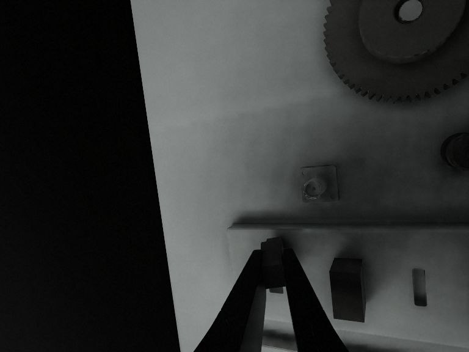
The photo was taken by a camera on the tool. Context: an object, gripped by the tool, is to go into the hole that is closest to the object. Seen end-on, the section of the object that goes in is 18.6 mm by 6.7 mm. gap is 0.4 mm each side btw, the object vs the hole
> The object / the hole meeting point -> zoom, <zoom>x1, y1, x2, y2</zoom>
<zoom>200, 190, 320, 310</zoom>
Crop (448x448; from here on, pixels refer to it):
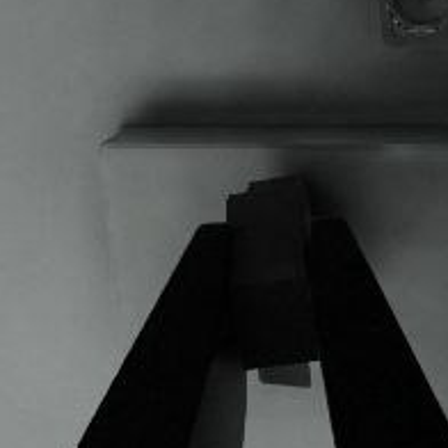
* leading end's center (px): (288, 245)
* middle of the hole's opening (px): (277, 317)
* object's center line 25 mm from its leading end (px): (275, 321)
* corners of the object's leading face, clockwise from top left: (248, 182), (298, 174), (327, 308), (278, 315)
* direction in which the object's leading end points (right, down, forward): [0.19, -0.09, 0.98]
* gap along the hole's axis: 3.0 mm
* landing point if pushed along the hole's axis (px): (294, 237)
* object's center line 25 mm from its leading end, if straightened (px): (221, 324)
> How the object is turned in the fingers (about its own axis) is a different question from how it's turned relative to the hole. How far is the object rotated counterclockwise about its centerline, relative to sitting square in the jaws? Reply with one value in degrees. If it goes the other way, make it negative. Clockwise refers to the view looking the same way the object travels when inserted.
6
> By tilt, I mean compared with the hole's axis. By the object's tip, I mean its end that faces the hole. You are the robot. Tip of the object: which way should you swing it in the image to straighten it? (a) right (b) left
a
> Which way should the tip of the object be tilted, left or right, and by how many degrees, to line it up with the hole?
Right, 14 degrees
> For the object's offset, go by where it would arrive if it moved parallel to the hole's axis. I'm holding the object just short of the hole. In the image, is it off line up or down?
up
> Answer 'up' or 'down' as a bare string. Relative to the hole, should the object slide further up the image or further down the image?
down
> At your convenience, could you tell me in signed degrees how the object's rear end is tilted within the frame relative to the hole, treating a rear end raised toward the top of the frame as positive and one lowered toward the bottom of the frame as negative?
+3°
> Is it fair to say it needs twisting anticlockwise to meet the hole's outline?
No
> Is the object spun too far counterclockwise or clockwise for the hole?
Counterclockwise
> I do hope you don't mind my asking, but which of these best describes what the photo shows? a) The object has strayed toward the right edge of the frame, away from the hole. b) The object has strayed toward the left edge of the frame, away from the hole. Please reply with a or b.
a
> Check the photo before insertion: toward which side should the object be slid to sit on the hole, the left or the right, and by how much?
The left, 2.2 mm
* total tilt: 14 degrees
